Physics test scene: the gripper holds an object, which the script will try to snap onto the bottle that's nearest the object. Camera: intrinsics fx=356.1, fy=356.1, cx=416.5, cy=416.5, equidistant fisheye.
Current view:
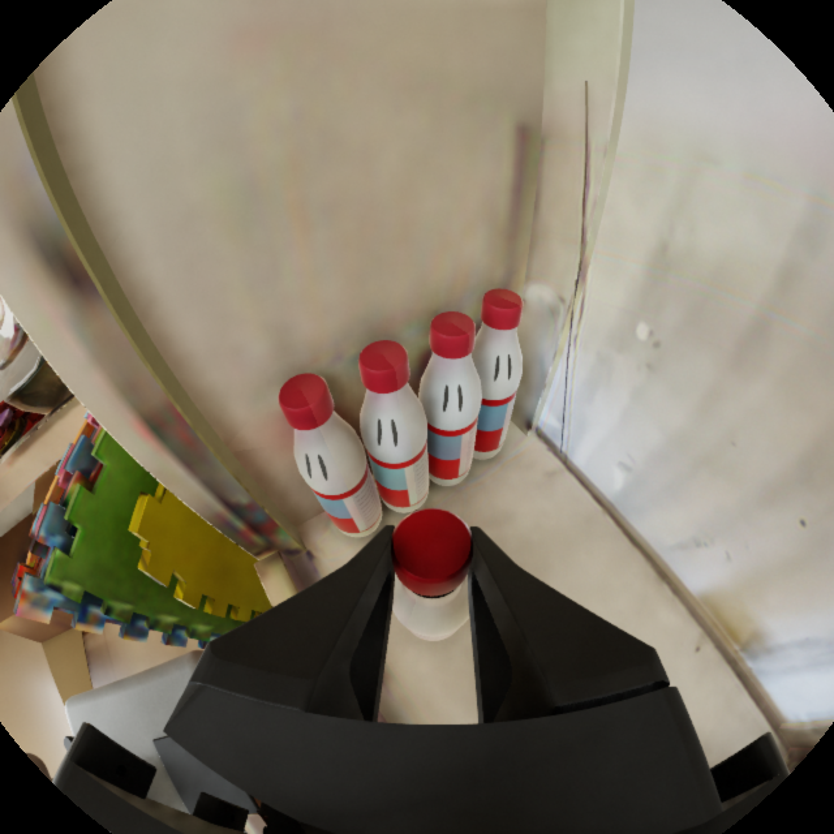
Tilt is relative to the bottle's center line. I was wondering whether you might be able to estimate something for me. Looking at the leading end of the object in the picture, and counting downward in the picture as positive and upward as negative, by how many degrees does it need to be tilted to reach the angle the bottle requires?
-5°
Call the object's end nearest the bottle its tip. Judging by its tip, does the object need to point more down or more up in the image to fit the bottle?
up
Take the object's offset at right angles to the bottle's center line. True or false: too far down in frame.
False
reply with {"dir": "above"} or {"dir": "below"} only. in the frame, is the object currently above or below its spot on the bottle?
{"dir": "above"}
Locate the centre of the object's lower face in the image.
(431, 559)
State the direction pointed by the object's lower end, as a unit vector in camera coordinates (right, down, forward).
[0.03, 0.68, 0.73]
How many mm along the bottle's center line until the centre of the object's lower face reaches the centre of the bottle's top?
Can't tell exactly when looking along the axis: probably 0 to 8 mm. A side view would help.
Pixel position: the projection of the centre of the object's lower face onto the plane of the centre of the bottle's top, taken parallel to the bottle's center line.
(431, 561)
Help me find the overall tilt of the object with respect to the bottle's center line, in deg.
5
